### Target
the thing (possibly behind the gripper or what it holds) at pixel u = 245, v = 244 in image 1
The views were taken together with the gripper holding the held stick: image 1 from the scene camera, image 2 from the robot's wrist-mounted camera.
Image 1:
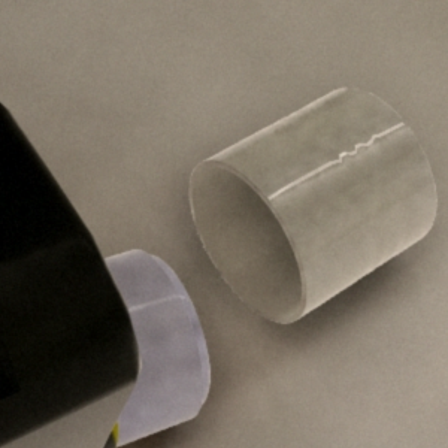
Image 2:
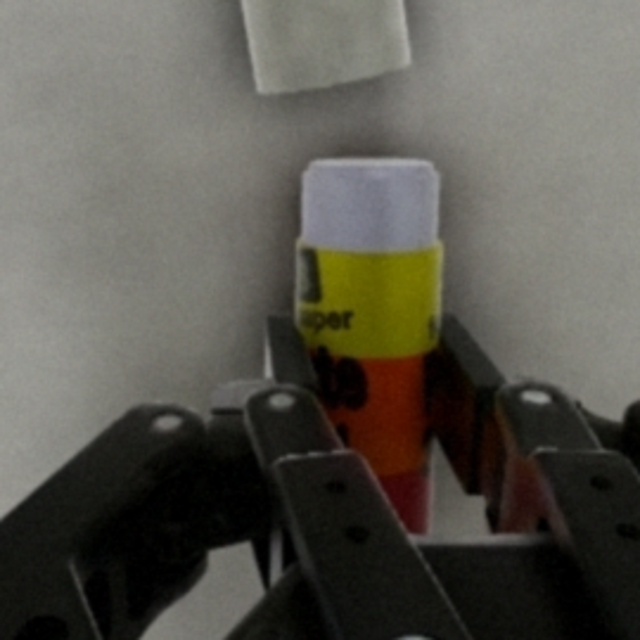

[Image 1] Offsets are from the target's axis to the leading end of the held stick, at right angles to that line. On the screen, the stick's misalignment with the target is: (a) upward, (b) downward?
(b) downward
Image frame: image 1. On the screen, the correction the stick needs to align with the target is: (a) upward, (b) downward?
(a) upward
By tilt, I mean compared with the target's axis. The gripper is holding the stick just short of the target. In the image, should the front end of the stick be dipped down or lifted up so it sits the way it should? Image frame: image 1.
up
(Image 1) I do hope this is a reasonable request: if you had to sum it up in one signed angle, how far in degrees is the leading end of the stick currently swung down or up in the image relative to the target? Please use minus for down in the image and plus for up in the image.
-12°
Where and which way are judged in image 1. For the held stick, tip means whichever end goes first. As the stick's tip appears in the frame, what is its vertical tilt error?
Tip tilted down
